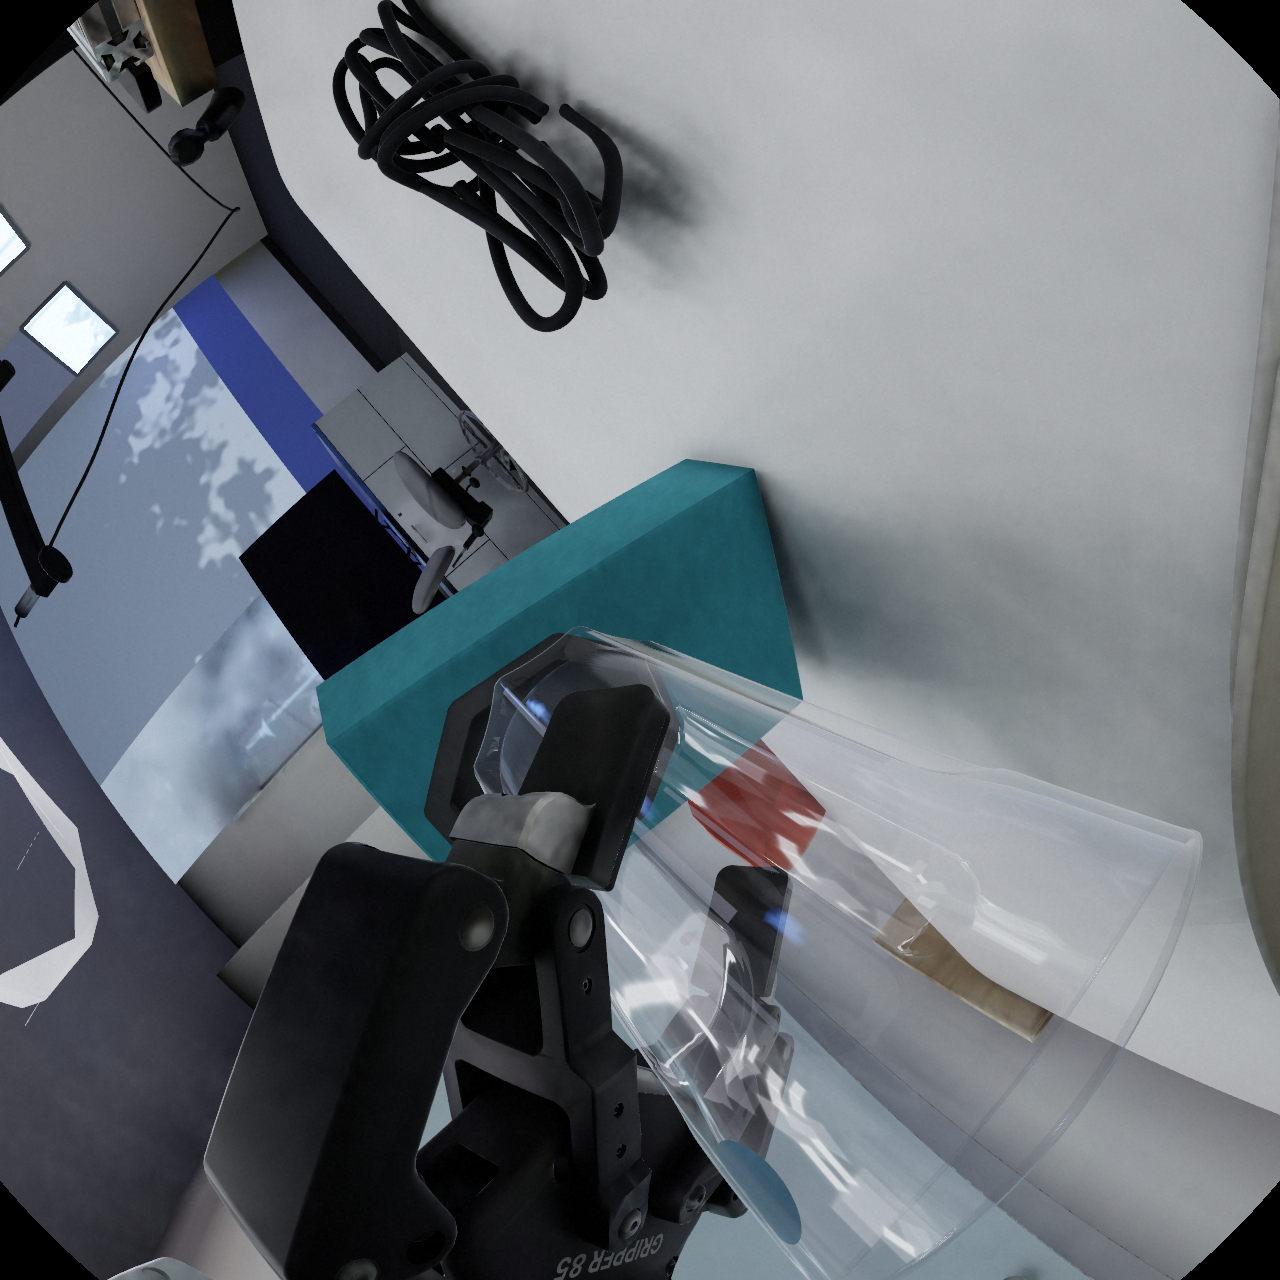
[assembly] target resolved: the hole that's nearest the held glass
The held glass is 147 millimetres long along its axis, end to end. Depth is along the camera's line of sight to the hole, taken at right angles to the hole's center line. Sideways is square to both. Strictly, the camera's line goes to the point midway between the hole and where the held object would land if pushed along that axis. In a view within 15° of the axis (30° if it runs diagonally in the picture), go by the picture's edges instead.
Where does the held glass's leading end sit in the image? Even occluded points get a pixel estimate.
(581, 734)
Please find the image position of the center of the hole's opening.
(563, 769)
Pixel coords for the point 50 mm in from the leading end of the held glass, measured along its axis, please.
(683, 822)
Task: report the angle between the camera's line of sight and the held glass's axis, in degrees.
40°
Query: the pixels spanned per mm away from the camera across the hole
2.4
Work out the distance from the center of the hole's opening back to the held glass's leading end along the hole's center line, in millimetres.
3.1 mm
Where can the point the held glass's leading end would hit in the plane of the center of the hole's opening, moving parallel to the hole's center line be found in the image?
(576, 730)
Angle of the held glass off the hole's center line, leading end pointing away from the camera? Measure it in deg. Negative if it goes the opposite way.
2
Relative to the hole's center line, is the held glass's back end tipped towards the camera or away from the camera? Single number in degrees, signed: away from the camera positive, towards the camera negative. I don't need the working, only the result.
-2
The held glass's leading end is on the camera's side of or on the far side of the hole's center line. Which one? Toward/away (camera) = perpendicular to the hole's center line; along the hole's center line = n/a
Camera's side
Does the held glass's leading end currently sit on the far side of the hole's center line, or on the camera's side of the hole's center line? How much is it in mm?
Camera's side, 7.7 mm
